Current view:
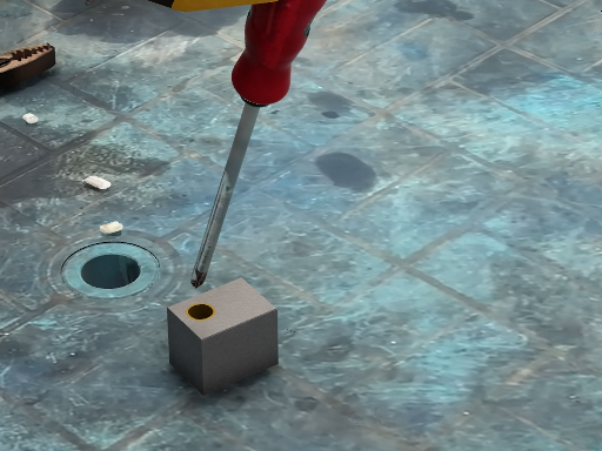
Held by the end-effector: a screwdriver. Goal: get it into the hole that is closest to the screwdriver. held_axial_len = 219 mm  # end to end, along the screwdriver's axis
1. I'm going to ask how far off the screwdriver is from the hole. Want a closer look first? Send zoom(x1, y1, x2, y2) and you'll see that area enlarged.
zoom(130, 220, 270, 360)
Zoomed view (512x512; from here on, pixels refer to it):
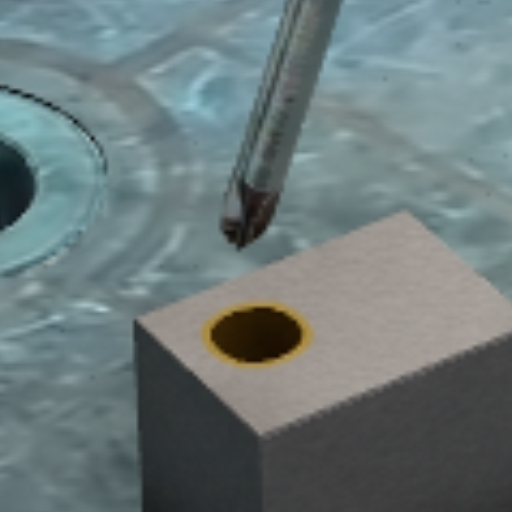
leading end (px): [237, 243]
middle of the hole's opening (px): [256, 334]
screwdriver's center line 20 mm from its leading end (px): [271, 136]
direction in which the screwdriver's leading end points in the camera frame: [-0.22, 0.62, 0.75]

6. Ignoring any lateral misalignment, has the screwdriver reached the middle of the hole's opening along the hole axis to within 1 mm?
no
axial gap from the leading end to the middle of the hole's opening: 15 mm
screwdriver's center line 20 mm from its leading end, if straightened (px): [232, 100]
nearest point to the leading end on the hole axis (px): [252, 230]
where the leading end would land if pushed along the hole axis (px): [241, 348]

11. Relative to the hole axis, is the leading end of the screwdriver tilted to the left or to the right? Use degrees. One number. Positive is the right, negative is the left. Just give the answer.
-12

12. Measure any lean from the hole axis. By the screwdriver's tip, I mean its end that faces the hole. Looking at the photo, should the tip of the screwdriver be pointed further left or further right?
It should be pointed further right.

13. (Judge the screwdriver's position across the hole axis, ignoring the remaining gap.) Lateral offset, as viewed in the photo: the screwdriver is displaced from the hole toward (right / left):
Left

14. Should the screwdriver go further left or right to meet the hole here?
right

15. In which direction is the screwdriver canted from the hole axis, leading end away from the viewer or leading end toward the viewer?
away

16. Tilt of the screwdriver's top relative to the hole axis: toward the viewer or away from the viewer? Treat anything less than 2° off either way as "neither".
toward

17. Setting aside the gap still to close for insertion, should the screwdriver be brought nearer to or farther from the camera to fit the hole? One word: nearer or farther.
farther

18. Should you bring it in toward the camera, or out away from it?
Out away from it

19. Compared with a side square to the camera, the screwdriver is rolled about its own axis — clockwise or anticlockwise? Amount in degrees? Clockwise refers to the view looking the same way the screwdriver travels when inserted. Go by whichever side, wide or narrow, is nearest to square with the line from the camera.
Can't tell exactly from this view: probably between 53° clockwise and 19° clockwise. A closer look or another angle would help.
